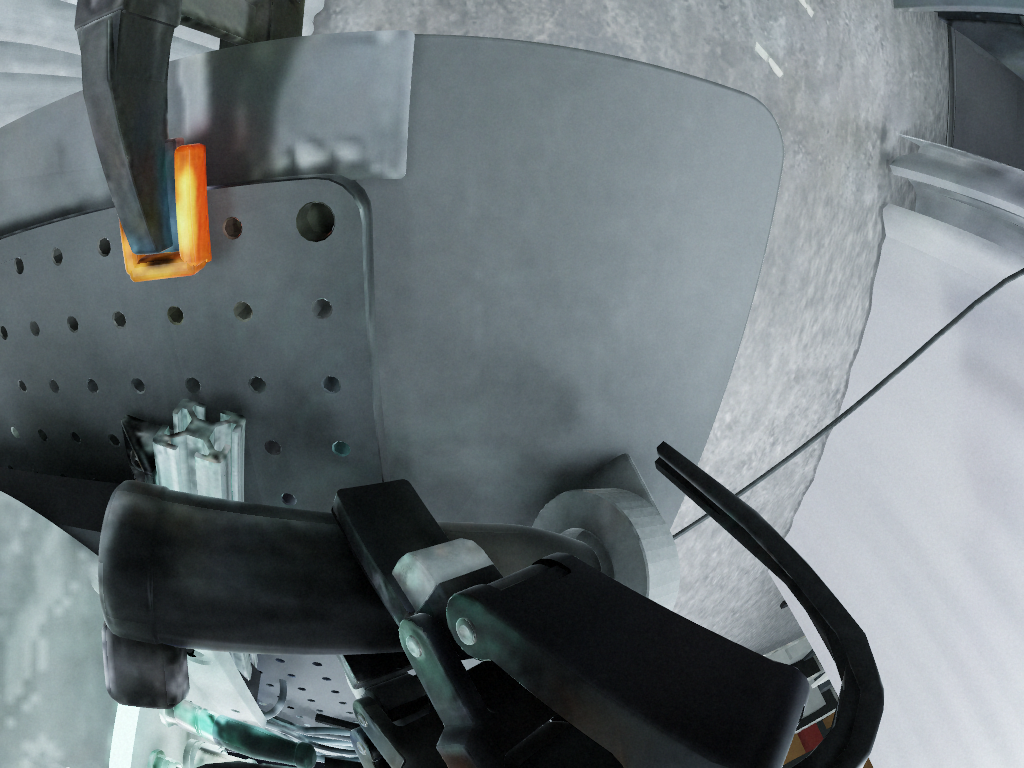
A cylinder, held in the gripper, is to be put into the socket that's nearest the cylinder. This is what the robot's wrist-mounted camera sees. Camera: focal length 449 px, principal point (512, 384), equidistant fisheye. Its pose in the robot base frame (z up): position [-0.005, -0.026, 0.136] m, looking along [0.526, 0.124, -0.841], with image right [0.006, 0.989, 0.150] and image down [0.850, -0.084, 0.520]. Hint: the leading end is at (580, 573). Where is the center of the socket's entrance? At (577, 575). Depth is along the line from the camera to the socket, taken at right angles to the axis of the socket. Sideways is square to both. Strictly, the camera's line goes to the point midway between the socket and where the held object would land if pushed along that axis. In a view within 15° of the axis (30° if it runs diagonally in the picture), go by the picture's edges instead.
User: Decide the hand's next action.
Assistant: Tilt the cylinder's back end 3.5° down in the image, pivoting on its leading end. Move the cylinder 2.6 mm away from the camera. Then slide it straight in.

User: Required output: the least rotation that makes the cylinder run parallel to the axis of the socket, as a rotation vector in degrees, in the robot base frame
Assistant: [-2, 2, 2]

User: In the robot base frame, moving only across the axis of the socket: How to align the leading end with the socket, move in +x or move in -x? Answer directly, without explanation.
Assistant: +x

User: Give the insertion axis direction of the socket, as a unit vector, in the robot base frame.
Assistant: [0.42, 0.86, -0.30]
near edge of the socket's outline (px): (613, 567)
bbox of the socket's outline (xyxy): [546, 527, 614, 621]
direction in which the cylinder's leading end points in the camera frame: [0.81, 0.19, 0.55]
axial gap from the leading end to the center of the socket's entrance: 1.2 mm
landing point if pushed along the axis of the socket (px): (582, 573)
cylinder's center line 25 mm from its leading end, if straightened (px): (527, 583)
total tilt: 3.5°
